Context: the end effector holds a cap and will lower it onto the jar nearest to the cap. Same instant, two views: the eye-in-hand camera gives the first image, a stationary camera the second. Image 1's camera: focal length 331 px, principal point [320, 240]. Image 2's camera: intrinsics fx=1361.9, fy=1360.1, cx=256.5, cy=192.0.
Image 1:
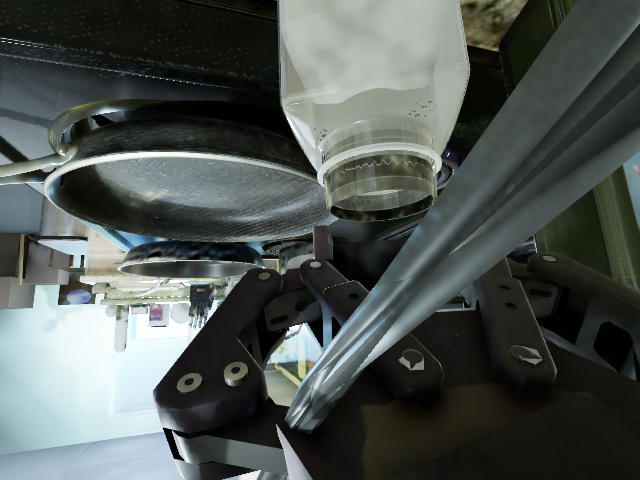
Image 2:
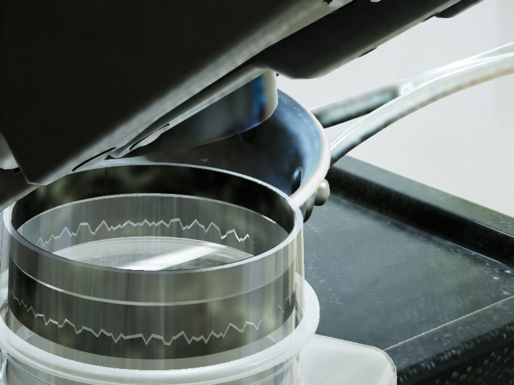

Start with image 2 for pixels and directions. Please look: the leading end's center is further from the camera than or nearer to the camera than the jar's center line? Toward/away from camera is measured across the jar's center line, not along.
further
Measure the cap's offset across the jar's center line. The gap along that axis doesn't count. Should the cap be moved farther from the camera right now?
No
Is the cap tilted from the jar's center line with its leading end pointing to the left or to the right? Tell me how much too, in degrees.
right, 6 degrees
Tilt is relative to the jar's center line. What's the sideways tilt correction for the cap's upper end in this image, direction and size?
Right, 6°
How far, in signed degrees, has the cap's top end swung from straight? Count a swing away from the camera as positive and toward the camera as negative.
+4°
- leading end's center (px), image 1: [384, 244]
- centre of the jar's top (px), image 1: [380, 207]
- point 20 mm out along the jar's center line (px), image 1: [384, 251]
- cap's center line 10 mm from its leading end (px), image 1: [385, 265]
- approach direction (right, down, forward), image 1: [-0.05, -0.98, 0.20]
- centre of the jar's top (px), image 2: [154, 212]
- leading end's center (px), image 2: [107, 116]
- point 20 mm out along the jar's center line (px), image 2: [156, 94]
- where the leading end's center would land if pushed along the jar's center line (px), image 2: [107, 205]
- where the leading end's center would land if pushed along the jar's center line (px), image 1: [381, 212]
